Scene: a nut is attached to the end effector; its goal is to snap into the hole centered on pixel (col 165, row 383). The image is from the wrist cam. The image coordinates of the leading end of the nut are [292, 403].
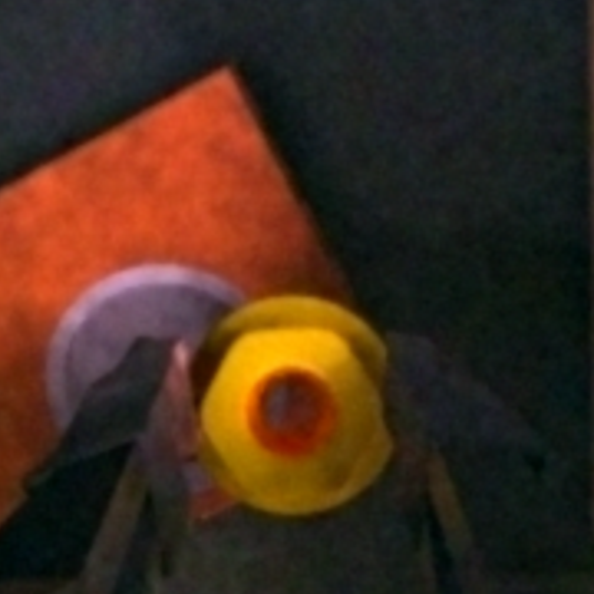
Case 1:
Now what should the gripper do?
Tilt the nut's rear end 3 degrees right and 13 degrees to the far side, pivoting on its leading end. Move the nut 22 mm left and 10 mm to the far side. Then push it straight in.
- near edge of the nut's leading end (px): [313, 297]
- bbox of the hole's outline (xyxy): [63, 282, 268, 479]
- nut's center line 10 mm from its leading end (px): [290, 409]
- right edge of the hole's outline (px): [266, 402]
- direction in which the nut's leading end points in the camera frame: [0.10, -0.01, 1.00]
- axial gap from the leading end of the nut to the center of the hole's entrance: 27 mm
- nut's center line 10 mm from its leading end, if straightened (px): [291, 425]
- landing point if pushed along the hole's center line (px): [292, 354]
